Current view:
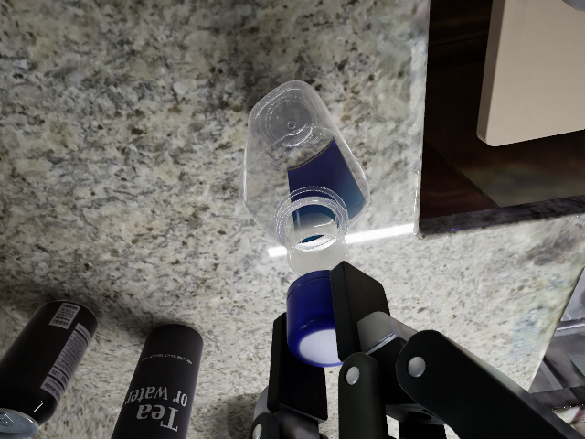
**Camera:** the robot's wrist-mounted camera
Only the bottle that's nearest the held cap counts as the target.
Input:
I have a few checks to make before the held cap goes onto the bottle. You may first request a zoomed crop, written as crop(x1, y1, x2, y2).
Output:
crop(230, 160, 450, 380)
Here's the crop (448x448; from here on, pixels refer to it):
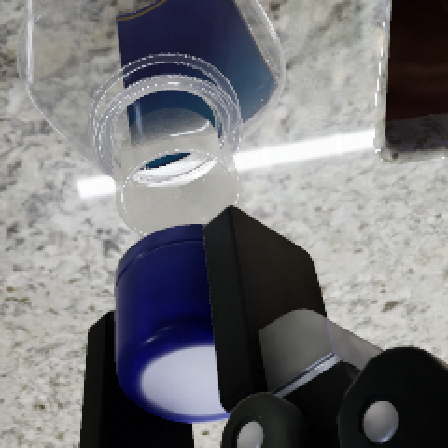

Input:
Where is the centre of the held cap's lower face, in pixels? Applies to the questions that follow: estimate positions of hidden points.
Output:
(191, 278)

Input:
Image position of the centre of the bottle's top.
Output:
(178, 196)

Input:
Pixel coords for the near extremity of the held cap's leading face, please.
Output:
(180, 224)

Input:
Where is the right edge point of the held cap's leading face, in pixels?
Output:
(267, 268)

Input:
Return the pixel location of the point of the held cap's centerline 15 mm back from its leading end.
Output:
(198, 341)

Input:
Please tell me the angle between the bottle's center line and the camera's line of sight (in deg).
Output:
41

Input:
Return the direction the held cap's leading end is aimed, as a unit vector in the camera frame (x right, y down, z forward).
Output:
[-0.01, -0.58, 0.82]

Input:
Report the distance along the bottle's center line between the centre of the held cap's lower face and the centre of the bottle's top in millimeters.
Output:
8.3 mm

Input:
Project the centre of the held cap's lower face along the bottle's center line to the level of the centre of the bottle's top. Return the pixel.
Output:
(185, 249)

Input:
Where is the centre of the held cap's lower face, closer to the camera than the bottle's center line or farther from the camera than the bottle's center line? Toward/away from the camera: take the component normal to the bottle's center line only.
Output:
farther

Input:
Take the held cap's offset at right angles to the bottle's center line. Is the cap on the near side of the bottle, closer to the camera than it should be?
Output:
No
